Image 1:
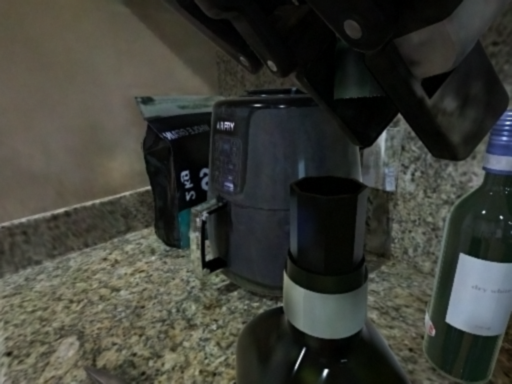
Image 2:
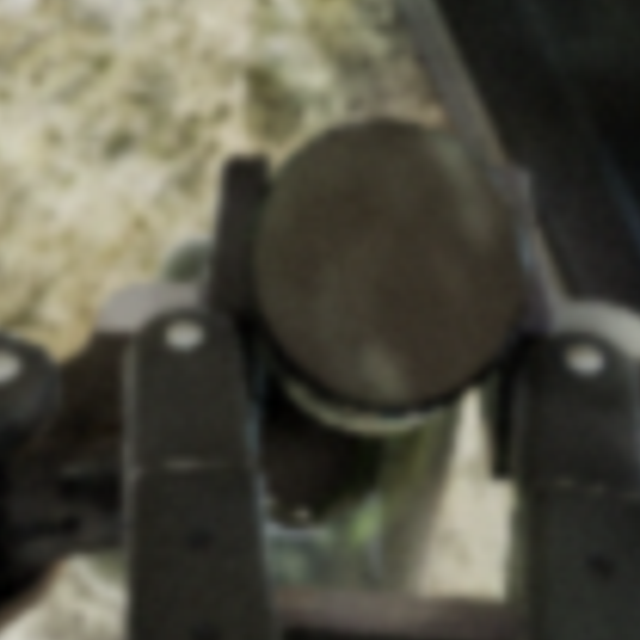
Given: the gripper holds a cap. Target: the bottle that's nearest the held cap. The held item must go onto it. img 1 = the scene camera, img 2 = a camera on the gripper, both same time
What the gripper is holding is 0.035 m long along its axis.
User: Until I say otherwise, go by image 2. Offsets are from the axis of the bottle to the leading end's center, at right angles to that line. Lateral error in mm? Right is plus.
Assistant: 7 mm

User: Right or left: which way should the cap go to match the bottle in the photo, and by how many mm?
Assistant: Left, 7 mm

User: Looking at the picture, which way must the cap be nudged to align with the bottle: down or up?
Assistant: Down

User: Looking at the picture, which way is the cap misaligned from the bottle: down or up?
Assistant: Up

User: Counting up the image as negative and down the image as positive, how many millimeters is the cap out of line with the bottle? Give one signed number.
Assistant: -15 mm

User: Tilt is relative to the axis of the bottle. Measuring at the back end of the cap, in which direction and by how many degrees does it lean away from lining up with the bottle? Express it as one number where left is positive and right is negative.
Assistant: +3°

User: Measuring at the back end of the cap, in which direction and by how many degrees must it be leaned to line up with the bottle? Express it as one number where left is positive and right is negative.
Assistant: -3°

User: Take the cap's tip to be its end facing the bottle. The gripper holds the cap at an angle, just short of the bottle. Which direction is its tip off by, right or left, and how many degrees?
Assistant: Right, 3 degrees
